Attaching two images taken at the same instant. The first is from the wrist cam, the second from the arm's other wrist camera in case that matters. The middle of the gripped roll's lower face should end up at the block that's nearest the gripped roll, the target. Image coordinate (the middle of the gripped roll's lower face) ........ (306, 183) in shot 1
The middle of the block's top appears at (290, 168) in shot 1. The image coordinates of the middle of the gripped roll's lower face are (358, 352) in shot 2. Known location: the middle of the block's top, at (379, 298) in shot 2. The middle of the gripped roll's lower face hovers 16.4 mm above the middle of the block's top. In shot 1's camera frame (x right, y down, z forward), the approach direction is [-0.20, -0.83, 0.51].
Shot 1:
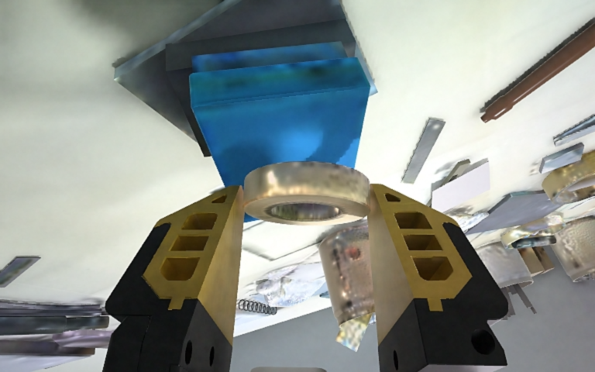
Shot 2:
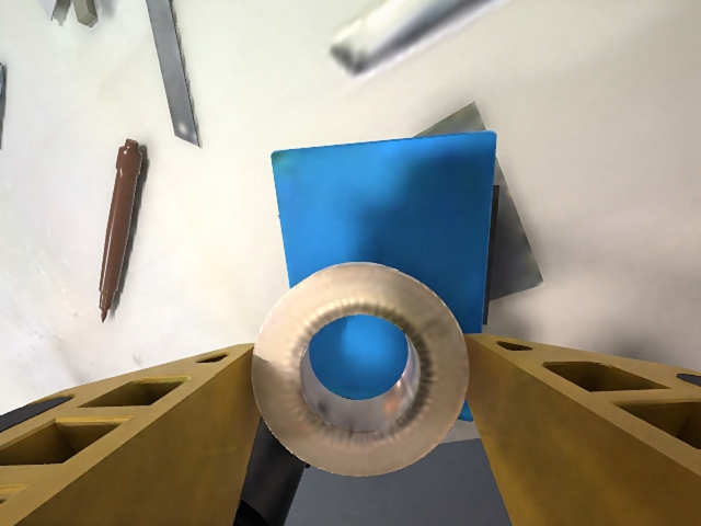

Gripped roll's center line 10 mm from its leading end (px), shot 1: (306, 205)
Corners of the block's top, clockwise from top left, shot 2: (267, 151), (507, 125), (475, 423), (303, 399)
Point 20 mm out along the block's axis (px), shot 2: (371, 330)
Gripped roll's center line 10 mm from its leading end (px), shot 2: (359, 368)
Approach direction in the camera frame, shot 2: [0.22, -0.29, 0.93]
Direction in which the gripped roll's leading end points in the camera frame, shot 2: [0.00, -0.06, 1.00]
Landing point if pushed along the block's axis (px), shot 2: (367, 323)
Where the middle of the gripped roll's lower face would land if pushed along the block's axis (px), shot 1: (299, 154)
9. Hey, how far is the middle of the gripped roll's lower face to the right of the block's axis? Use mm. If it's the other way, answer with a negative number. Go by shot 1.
+6
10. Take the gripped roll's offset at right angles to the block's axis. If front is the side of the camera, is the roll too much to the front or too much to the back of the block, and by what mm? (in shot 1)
Too much to the front, 9 mm.
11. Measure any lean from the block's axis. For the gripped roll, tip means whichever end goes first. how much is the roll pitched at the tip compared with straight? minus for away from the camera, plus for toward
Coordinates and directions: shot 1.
+12°
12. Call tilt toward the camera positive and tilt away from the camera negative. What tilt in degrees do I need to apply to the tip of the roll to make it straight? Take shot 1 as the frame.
-12°
